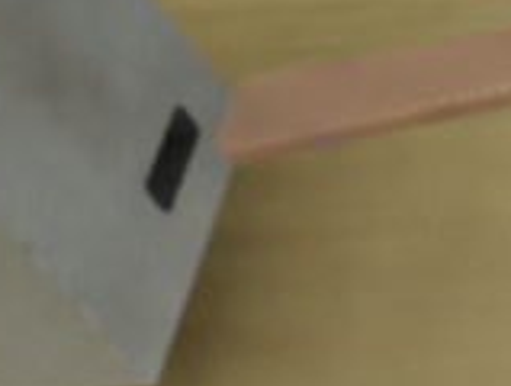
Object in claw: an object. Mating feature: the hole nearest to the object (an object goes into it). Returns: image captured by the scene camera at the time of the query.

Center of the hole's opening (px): x=173, y=158
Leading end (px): x=227, y=123
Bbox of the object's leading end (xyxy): [210, 83, 243, 164]
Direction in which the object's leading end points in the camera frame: [-0.75, 0.18, 0.64]
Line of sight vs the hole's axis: 54 degrees
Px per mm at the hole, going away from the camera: 4.7
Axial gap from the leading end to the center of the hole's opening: 14.7 mm
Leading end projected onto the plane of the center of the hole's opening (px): x=128, y=142
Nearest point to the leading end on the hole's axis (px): x=271, y=140
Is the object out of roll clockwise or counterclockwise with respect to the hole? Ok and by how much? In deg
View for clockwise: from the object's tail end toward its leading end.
2 degrees counterclockwise
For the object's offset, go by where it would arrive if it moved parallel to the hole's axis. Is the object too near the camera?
Yes
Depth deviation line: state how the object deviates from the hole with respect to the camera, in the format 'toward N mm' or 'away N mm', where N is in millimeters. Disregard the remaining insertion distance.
toward 8.5 mm
